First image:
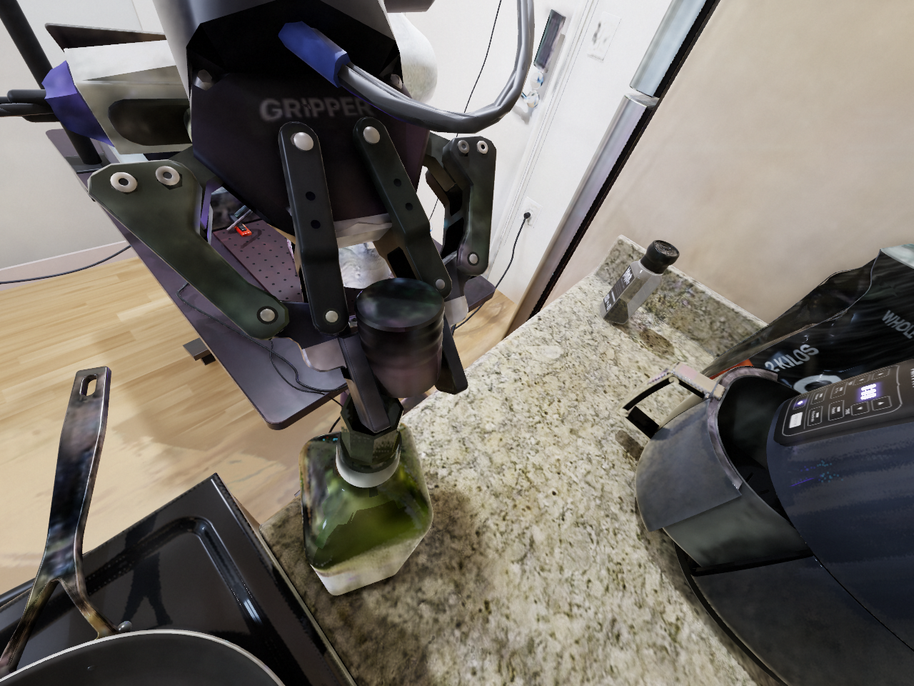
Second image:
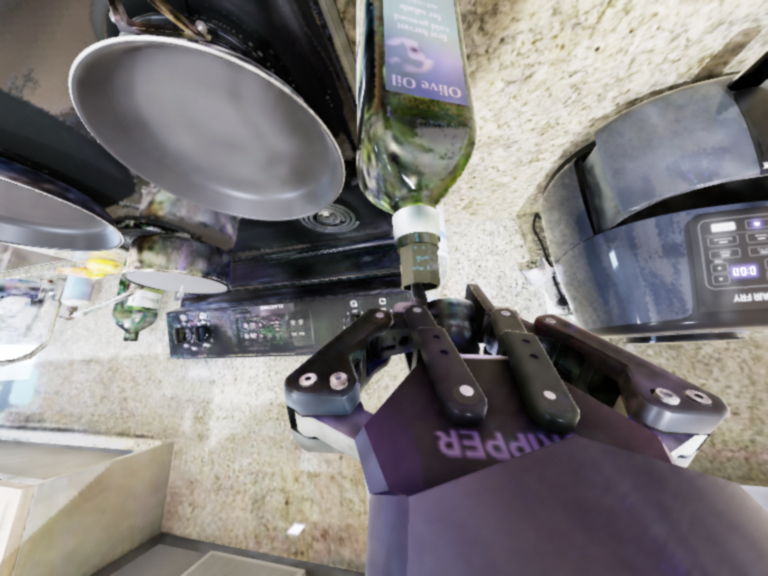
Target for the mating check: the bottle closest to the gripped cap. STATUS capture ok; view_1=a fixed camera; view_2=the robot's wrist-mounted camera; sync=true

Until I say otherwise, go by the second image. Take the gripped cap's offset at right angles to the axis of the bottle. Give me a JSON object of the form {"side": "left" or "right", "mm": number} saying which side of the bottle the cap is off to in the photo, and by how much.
{"side": "right", "mm": 15.9}
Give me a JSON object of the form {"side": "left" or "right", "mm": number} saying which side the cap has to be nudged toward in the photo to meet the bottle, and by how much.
{"side": "left", "mm": 15.9}
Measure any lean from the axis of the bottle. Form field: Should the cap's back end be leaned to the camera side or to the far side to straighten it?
The back end should be leaned 11° to the far side.
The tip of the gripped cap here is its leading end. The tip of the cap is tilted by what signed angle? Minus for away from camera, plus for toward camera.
-11°
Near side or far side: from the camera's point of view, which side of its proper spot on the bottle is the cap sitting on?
Near side
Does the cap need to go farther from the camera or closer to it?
Farther from the camera, by 2.6 mm.
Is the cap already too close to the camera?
Yes
